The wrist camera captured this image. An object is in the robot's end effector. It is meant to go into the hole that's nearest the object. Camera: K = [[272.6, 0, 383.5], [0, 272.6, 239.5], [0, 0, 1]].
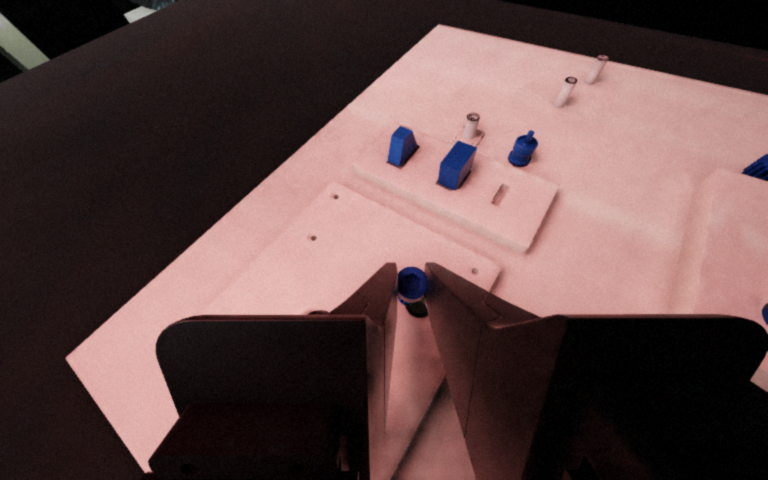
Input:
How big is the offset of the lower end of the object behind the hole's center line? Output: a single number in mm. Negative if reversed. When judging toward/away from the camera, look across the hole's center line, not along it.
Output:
2.4

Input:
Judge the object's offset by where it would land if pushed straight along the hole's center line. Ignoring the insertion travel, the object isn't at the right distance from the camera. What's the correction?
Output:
Bring it closer to the camera.

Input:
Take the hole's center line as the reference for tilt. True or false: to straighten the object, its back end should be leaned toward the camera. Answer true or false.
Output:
false

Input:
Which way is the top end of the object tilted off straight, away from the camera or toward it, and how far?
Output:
Toward the camera, 7 degrees

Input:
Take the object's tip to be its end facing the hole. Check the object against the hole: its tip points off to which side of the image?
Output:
Left

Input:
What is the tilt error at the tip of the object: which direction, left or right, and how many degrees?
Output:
Left, 5°

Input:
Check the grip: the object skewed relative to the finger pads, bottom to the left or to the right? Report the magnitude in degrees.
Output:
0°
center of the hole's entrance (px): (418, 304)
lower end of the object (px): (406, 296)
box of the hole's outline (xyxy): [409, 294, 428, 313]
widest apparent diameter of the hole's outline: 19 px
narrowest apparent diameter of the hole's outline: 18 px
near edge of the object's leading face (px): (405, 305)
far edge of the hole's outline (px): (419, 294)
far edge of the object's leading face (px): (406, 287)
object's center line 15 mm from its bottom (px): (409, 289)
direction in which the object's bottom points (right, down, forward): [0.00, 0.38, 0.92]
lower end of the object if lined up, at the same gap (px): (419, 302)
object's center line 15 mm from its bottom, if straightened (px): (406, 285)
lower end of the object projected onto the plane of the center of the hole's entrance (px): (406, 298)
